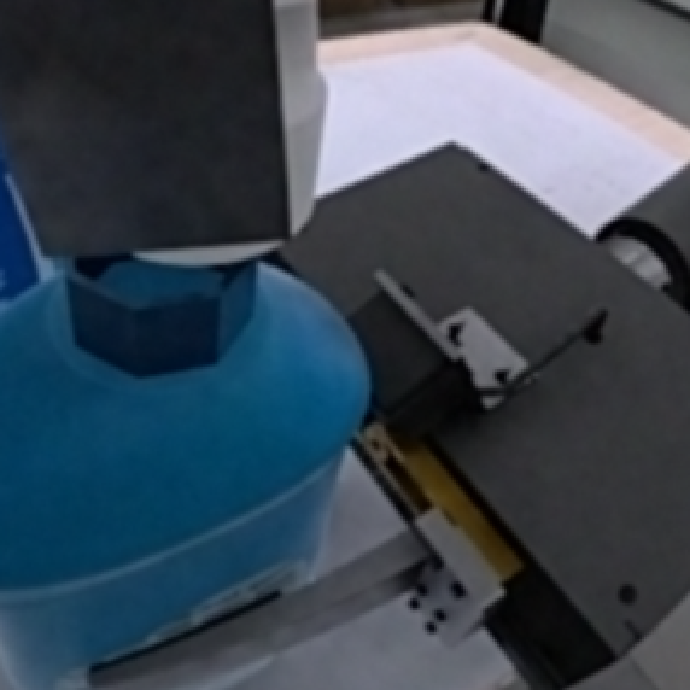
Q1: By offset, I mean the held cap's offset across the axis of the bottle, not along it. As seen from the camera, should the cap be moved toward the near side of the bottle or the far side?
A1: near
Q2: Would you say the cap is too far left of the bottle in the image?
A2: No
